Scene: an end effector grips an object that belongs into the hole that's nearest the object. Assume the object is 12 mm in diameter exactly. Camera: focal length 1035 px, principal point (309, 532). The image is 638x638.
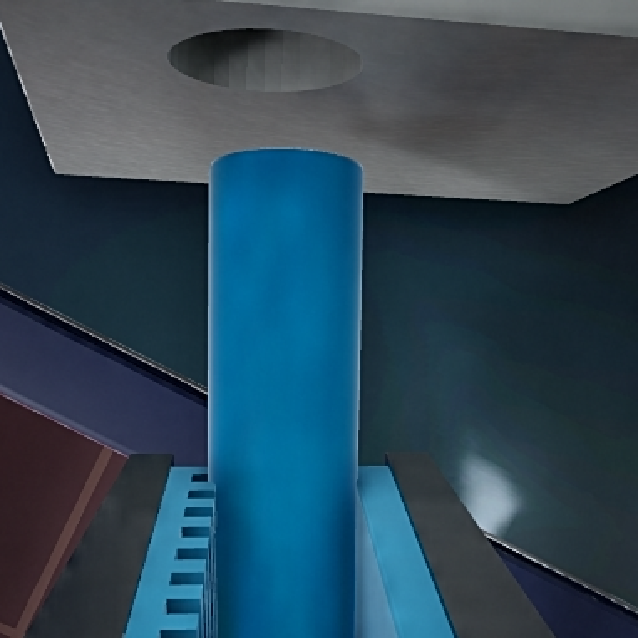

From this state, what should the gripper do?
Shift the object 2 mm left and 3 mm towards the camera. Then guide it straight in.
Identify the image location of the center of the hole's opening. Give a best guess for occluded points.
(266, 63)
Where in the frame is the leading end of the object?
(286, 165)
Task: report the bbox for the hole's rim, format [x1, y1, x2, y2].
[167, 28, 363, 91]
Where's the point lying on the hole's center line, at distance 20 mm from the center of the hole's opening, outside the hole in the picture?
(261, 338)
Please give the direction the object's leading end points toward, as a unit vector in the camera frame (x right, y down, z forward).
[0.02, -0.99, -0.12]
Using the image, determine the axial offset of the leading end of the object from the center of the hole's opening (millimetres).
7 mm
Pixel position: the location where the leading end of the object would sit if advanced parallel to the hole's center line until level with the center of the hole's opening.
(288, 76)
